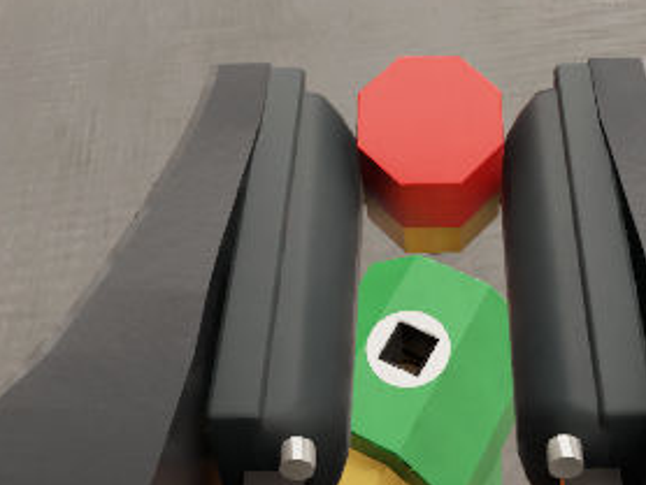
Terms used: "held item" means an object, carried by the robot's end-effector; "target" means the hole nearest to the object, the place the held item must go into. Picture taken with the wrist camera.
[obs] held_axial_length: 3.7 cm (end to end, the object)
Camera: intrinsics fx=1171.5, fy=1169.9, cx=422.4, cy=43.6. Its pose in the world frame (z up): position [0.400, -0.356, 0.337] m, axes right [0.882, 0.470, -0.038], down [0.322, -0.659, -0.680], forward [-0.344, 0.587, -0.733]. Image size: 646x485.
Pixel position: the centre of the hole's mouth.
[408, 348]
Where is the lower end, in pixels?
[435, 242]
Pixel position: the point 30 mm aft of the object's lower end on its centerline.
[430, 145]
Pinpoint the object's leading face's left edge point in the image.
[418, 244]
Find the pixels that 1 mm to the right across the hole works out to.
6.4
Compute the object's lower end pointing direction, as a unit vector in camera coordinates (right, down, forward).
[0.02, 0.52, 0.86]
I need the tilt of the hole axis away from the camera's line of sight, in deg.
28 degrees
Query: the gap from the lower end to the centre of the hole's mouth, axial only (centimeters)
3.0 cm
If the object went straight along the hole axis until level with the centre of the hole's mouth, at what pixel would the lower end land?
[440, 350]
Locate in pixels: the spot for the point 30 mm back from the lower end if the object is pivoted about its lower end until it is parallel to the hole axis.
[427, 101]
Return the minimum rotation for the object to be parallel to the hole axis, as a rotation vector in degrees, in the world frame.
[-10, -6, 0]
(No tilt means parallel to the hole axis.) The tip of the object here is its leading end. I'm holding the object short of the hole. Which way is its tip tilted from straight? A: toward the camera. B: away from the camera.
B
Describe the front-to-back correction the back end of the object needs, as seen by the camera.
Leaning away from the camera
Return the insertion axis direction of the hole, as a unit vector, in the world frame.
[0.00, 0.00, -1.00]
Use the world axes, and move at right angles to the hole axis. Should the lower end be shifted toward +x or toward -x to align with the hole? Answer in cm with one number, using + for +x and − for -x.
-0.5
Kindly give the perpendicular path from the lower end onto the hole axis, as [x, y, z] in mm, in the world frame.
[-4.7, -1.9, 0.0]
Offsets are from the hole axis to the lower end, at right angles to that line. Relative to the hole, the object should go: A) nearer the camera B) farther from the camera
B
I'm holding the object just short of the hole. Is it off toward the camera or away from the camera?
It's off toward the camera.
